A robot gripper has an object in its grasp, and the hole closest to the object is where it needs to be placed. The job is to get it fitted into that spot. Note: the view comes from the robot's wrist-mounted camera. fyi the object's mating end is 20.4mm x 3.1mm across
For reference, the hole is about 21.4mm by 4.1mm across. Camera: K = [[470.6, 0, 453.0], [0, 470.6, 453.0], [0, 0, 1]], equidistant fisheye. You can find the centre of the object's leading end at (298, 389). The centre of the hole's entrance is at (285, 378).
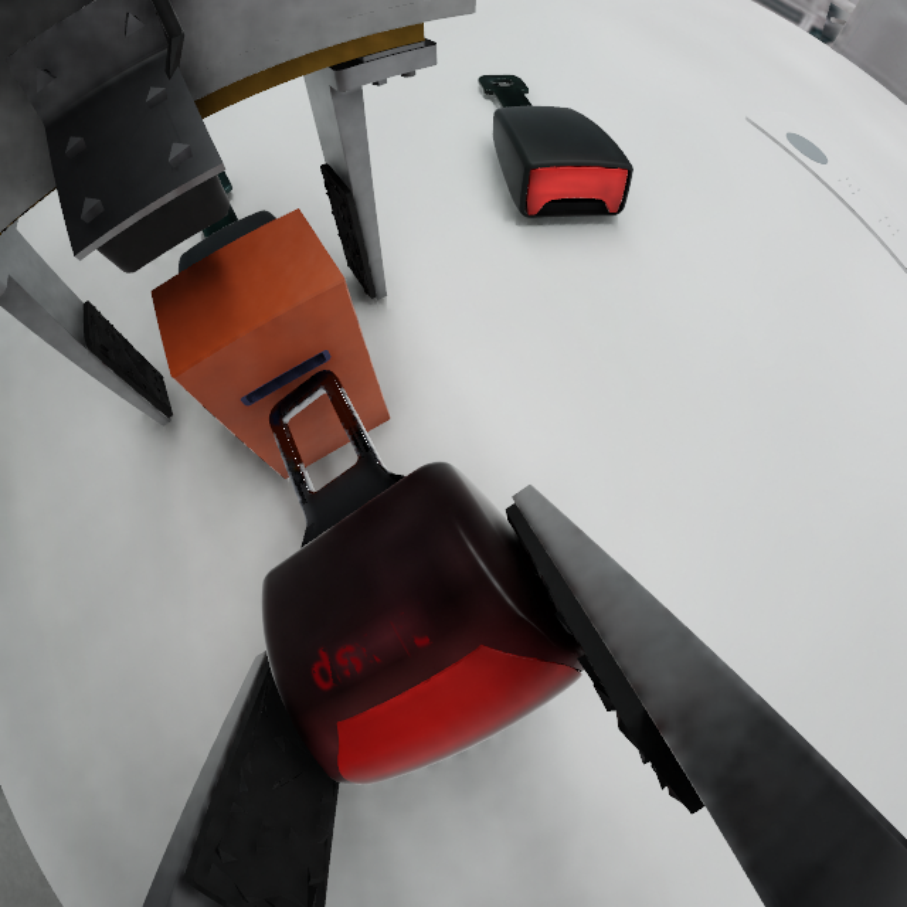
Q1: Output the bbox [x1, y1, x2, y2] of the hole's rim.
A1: [244, 352, 326, 404]

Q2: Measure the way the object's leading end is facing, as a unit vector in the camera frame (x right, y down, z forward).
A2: [-0.48, -0.75, 0.45]

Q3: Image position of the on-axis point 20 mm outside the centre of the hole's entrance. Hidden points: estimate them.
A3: (318, 444)

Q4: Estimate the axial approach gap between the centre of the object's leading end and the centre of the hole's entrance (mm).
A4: 1.7

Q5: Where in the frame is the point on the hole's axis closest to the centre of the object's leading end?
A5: (288, 383)

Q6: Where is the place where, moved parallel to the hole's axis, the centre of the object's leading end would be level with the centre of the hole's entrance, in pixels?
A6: (296, 384)

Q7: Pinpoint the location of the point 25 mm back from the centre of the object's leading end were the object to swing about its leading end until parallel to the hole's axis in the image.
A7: (341, 473)

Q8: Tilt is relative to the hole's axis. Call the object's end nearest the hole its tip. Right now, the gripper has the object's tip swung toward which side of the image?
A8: Right

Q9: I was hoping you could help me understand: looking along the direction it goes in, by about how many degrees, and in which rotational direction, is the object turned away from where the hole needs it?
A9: 13° counterclockwise

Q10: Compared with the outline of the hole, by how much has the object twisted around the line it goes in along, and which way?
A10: Anticlockwise, 13°.

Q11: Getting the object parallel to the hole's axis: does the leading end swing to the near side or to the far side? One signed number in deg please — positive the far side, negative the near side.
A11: -9

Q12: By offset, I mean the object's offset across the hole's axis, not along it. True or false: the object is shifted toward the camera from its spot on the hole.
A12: False

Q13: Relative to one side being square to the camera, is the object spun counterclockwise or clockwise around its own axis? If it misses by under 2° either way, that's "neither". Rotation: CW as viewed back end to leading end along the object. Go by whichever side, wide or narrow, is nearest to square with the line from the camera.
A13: counterclockwise
